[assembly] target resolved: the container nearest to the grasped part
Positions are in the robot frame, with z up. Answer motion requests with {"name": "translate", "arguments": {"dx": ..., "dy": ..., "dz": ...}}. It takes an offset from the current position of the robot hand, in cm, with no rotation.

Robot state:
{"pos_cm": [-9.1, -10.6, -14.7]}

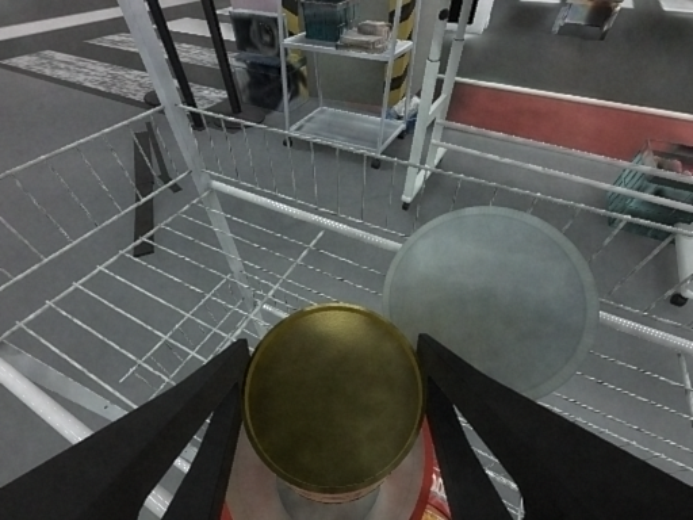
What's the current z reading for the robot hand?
-14.7

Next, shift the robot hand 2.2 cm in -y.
{"name": "translate", "arguments": {"dx": 0.0, "dy": -2.2, "dz": 0.0}}
